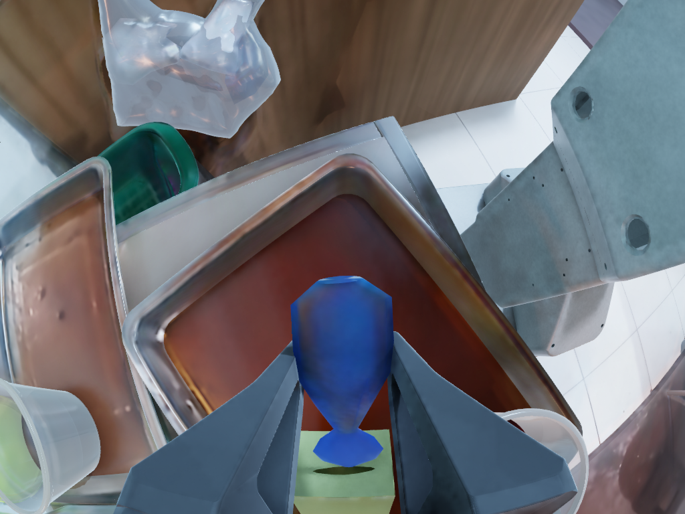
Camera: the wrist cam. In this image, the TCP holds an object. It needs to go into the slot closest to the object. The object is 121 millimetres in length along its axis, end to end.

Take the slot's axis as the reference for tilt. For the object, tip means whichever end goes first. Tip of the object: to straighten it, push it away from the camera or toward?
Toward

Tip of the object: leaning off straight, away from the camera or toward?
Away

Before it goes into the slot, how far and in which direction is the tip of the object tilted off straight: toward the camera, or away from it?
2° away from the camera

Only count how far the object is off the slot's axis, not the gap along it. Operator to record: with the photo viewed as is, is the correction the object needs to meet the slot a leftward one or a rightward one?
Leftward

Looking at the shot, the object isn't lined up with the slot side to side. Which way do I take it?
Left

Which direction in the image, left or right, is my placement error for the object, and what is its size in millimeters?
Right, 3.0 mm

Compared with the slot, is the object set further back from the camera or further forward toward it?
Further forward

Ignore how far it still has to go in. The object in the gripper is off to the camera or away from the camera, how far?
To the camera, 3.2 mm.
